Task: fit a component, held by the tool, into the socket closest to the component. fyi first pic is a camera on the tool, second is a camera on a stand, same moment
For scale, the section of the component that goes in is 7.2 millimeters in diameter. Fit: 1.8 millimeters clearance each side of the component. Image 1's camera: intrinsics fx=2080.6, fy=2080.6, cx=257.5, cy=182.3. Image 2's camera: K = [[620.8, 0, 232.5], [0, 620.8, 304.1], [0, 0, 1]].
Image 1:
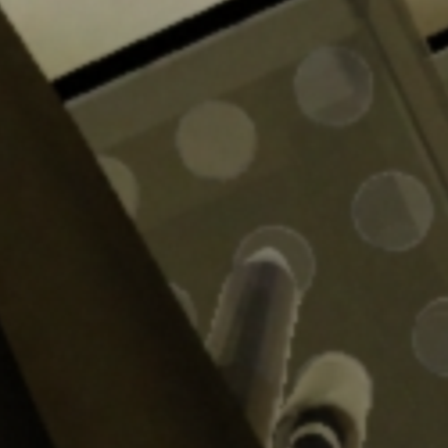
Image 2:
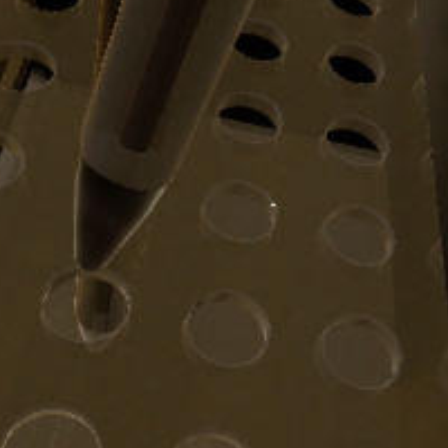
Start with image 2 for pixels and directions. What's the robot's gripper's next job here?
Tilt the component's tail end 14.2 degrees left and 16.8 degrees towards the camera, pivoting on its lower end. Then guide it straight in.
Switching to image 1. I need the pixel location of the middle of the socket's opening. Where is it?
[274, 265]
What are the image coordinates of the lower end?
[269, 258]
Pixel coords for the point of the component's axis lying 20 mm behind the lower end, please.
[258, 305]
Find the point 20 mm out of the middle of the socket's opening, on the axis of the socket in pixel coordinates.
[268, 256]
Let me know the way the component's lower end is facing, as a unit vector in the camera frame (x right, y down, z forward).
[0.08, -0.28, 0.96]
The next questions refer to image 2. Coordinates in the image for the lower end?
[87, 265]
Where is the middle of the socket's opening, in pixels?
[86, 302]
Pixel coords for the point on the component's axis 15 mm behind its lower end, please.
[127, 160]
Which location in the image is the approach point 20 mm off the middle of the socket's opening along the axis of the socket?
[88, 210]
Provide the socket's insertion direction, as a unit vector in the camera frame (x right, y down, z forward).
[-0.21, 0.48, 0.85]
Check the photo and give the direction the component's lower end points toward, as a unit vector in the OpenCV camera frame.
[-0.41, 0.68, 0.60]
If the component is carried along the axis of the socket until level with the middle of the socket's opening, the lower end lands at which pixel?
[86, 305]
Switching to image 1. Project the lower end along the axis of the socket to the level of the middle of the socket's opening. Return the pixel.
[272, 263]
